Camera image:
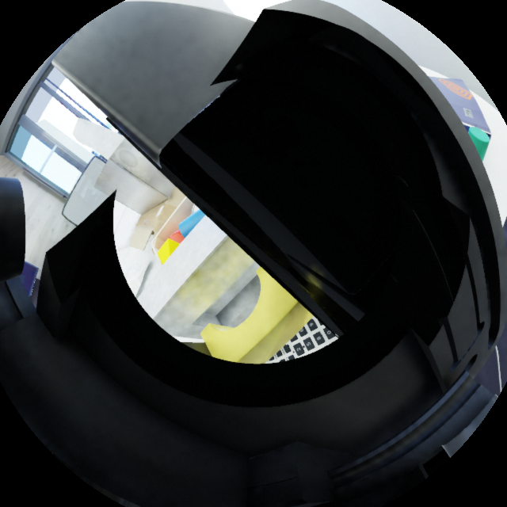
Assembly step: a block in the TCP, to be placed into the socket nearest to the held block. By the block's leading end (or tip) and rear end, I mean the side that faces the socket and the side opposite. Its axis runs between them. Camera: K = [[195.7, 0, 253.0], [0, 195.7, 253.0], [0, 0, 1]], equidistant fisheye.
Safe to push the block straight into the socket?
Not yet. Swing the block's rear end 6° away from the camera, pivoting on its leading end. Roll it 4° clockwise, as seen from its rear end. Then push it straight in.
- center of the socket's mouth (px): x=241, y=296
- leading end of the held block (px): x=246, y=304
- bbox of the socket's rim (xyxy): [191, 248, 286, 329]
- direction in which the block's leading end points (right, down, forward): [-0.51, -0.52, 0.69]
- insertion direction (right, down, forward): [-0.54, -0.58, 0.62]
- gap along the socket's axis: 6.5 mm
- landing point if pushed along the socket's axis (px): x=240, y=296
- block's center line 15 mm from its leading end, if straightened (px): x=260, y=323
